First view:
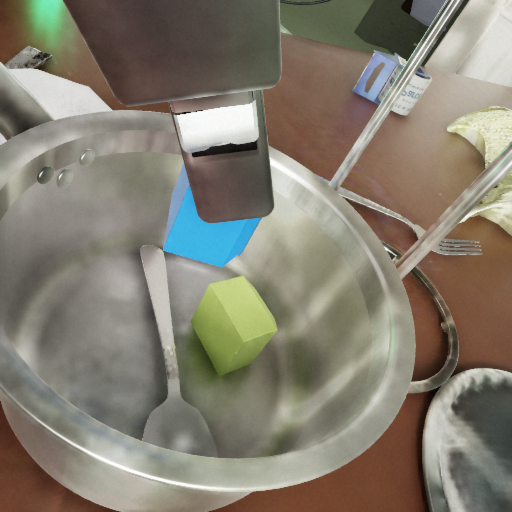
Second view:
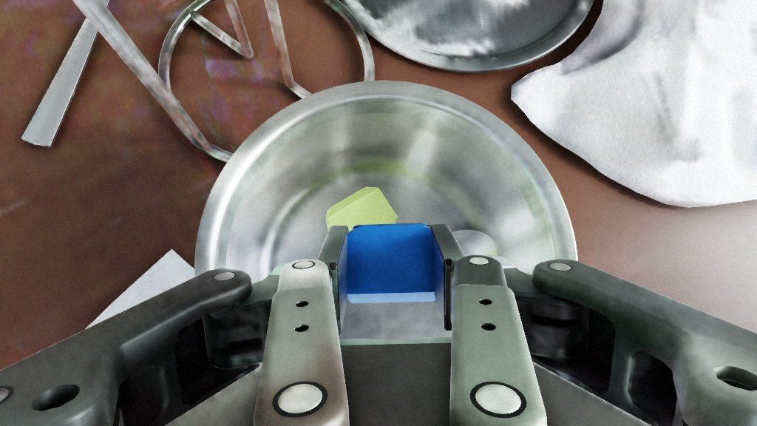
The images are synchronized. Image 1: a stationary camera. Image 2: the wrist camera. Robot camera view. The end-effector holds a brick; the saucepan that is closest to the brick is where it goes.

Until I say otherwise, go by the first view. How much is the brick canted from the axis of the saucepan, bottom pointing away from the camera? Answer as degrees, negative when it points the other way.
-6

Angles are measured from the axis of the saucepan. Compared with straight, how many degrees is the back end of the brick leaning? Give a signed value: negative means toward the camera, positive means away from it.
+6°
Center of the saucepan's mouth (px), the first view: (219, 241)
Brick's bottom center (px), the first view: (198, 229)
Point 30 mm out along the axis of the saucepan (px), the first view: (251, 174)
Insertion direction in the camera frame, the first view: [-0.38, 0.65, 0.66]
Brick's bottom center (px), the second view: (391, 275)
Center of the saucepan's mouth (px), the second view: (391, 254)
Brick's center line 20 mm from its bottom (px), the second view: (391, 266)
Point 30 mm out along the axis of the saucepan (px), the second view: (400, 241)
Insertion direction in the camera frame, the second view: [-0.07, 0.24, 0.97]
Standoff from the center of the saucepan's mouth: 0.23 cm
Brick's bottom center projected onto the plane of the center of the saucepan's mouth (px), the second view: (390, 275)
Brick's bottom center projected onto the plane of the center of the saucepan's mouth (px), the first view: (196, 234)

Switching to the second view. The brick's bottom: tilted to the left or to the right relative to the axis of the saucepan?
Right

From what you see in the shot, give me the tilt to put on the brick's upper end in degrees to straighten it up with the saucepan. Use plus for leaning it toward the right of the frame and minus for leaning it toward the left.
6°
